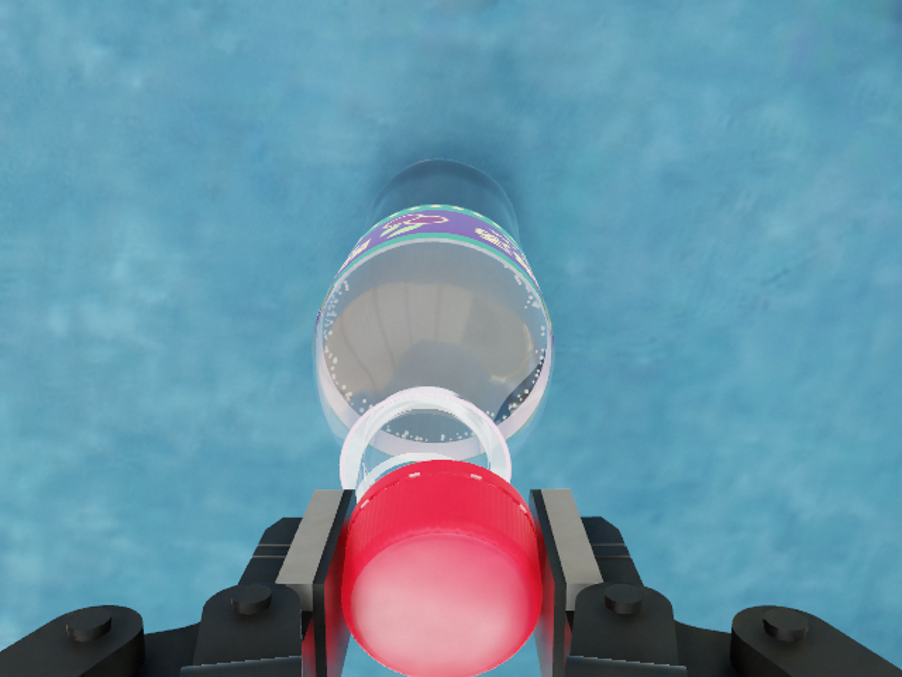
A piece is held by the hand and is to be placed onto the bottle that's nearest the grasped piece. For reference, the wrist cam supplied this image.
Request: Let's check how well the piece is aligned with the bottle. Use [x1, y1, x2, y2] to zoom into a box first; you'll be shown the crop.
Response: [310, 367, 620, 677]
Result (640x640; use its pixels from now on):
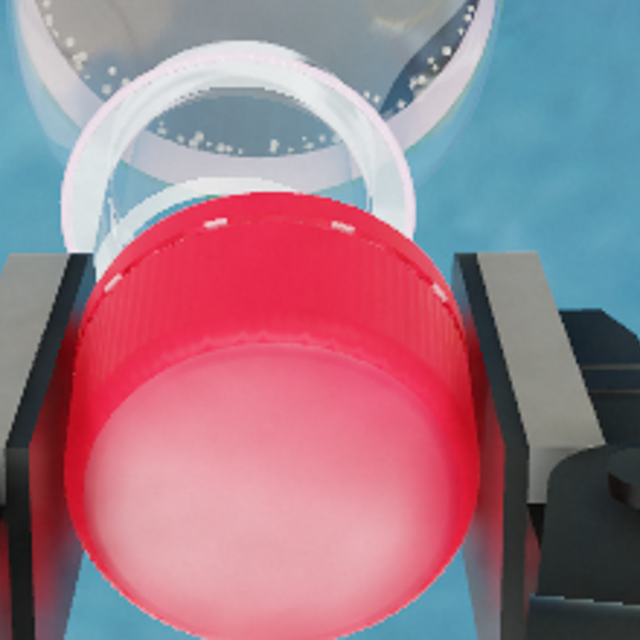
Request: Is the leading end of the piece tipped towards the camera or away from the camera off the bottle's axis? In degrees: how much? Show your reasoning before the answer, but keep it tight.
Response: Leading end at [271, 357]
10 mm back along its center line: [272, 438]
If it were straight, that would be at [269, 429]
The difference has a component of 8.2 px away from the camera
At about 11.56 px/mm, that's 8.2 / 11.56 = 0.7 mm
Its rear end leans asin(0.7 / 10) = 4° that way, so its leading end points towards the camera
=> Towards, 4°
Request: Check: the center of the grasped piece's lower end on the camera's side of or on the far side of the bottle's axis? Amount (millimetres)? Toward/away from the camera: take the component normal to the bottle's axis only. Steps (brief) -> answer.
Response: Leading end at [271, 357], bottle at [231, 307]
Gap along the axis ≈ 11.2 mm
Pushed straight on, it lands at [274, 285]
Its miss has a component of 24.0 px towards the camera
Scale that way ≈ 10.37 px/mm
Offset = 24.0 / 10.37 = 2.3 mm
=> Camera's side, 2.3 mm
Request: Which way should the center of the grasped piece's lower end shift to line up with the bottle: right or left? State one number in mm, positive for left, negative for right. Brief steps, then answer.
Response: Leading end at [271, 357], bottle at [231, 307]
Gap along the axis ≈ 11.2 mm
Pushed straight on, it lands at [274, 285]
Its miss has a component of 41.4 px right
Scale that way ≈ 11.78 px/mm
Offset = 41.4 / 11.78 = 3.5 mm
=> +3.5
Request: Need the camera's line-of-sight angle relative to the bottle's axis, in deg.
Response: 30°
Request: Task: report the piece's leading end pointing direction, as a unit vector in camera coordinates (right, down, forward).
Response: [-0.01, -0.40, 0.92]
